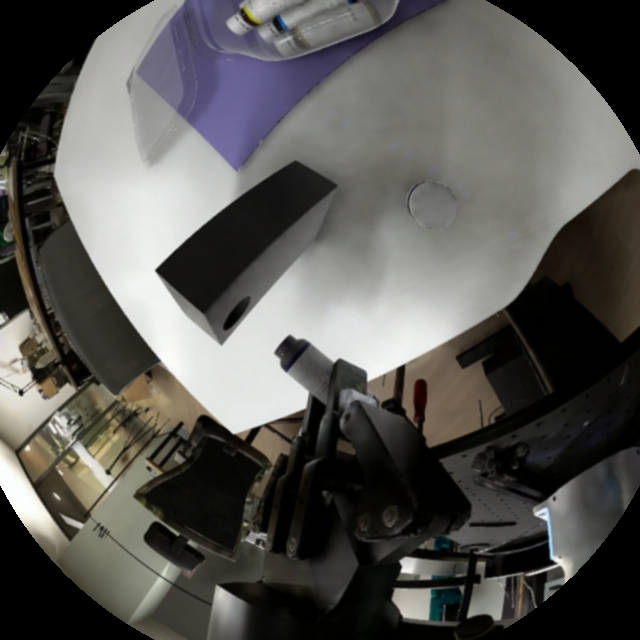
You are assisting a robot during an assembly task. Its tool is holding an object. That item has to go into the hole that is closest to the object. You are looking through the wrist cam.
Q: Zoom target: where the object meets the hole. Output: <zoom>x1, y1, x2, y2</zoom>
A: <zoom>180, 240, 360, 420</zoom>
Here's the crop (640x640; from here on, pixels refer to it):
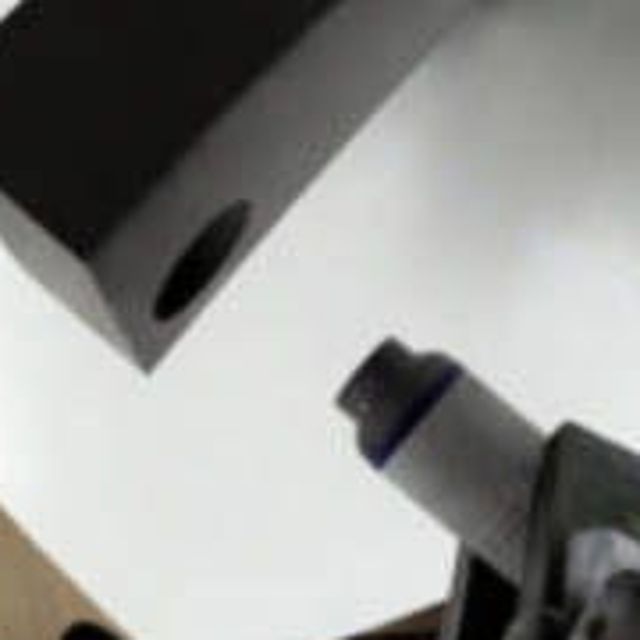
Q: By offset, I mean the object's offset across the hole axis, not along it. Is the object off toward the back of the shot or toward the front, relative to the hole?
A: Toward the back
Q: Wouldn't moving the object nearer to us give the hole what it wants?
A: Yes
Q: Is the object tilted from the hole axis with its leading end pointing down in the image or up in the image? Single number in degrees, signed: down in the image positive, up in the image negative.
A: -4
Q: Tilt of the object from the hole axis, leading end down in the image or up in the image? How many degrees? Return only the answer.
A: 4° up
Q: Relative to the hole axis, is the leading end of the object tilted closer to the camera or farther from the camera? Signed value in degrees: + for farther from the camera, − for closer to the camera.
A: 5
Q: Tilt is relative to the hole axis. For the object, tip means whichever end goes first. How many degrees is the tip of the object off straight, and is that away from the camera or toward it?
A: 5°, away from the camera
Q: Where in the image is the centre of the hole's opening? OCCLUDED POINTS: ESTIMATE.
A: (203, 261)
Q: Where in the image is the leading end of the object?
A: (363, 370)
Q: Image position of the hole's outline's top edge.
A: (249, 201)
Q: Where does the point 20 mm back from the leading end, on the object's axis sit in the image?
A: (451, 444)
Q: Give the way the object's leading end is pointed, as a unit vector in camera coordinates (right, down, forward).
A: [-0.77, -0.64, 0.07]
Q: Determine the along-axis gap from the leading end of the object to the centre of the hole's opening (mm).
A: 30.8
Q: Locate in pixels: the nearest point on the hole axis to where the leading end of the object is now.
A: (353, 377)
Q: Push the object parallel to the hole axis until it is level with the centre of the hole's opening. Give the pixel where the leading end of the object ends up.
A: (225, 264)
